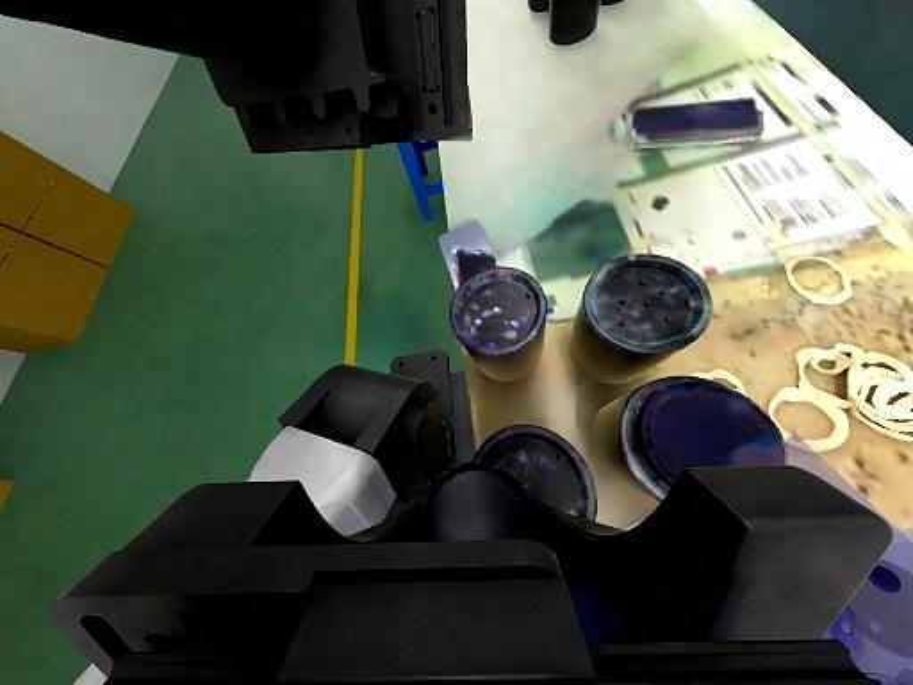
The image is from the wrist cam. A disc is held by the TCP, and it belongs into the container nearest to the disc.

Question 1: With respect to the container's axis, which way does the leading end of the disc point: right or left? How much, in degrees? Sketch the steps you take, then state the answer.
Leading end at (477, 519)
10 mm back along its center line: (478, 524)
If it were straight, that would be at (474, 525)
The difference has a component of 4.3 px right
At about 1.92 px/mm, that's 4.3 / 1.92 = 2.2 mm
Its tail end leans asin(2.2 / 10) = 13° that way, so its leading end points left
Answer: left, 13°
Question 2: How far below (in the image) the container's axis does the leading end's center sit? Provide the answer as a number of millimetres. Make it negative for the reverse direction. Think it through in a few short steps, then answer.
Leading end at (477, 519), container at (528, 489)
Gap along the axis ≈ 10.0 mm
Pushed straight in, it lands at (480, 515)
Its miss has a component of 28.2 px down in the image
Scale that way ≈ 1.99 px/mm
Offset = 28.2 / 1.99 = 14.2 mm
Answer: 14.2
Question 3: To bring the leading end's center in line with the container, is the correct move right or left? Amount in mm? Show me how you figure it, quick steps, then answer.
Leading end at (477, 519), container at (528, 489)
Gap along the axis ≈ 10.0 mm
Pushed straight in, it lands at (480, 515)
Its miss has a component of 48.8 px left
Scale that way ≈ 1.75 px/mm
Offset = 48.8 / 1.75 = 27.9 mm
Answer: right, 27.9 mm
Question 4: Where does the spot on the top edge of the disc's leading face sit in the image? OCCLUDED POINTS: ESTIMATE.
(476, 461)
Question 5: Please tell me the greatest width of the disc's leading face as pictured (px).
126 px
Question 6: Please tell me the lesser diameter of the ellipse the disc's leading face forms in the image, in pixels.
107 px
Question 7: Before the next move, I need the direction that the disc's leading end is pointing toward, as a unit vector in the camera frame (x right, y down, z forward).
[0.04, 0.37, 0.93]
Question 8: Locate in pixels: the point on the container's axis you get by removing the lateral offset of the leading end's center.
(527, 492)
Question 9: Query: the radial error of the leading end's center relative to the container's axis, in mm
31.3 mm
